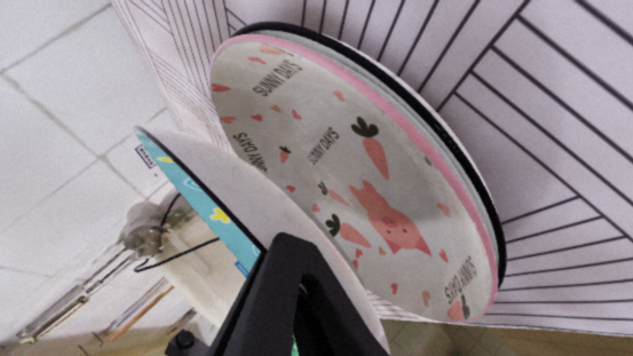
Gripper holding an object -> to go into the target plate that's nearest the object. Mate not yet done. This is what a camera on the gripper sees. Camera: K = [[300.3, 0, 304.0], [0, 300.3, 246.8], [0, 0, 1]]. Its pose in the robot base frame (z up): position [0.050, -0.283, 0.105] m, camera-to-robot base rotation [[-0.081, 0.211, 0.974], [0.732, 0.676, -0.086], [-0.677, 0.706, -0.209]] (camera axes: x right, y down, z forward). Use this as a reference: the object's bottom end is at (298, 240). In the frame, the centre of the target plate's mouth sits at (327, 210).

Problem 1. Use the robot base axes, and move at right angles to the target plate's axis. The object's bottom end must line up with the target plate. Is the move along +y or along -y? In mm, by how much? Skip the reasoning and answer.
+y, 0.6 mm

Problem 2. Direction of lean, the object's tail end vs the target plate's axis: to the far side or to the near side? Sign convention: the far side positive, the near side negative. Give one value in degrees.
0

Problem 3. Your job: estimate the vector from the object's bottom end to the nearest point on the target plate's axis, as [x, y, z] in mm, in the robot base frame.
[-9.0, 0.6, 0.0]

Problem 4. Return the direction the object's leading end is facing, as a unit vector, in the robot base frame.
[0.02, 0.06, -1.00]

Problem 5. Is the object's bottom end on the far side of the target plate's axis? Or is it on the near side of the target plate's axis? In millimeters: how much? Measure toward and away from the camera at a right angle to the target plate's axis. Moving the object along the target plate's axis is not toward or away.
Far side, 9.0 mm

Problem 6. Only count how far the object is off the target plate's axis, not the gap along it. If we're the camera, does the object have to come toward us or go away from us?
toward us

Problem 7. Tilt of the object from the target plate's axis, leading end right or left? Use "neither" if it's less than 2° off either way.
Right

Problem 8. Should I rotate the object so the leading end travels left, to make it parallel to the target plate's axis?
Yes

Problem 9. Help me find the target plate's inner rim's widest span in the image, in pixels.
360 px

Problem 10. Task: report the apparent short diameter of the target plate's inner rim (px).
143 px

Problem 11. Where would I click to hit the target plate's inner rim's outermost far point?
(302, 236)

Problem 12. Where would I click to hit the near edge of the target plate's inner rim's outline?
(403, 131)

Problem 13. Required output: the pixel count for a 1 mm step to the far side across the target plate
0.6

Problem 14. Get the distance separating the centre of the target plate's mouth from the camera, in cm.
18.6 cm

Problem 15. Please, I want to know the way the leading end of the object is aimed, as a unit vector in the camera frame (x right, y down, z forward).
[0.72, -0.66, 0.22]

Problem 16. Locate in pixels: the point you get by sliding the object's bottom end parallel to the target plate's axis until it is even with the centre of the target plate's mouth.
(324, 214)
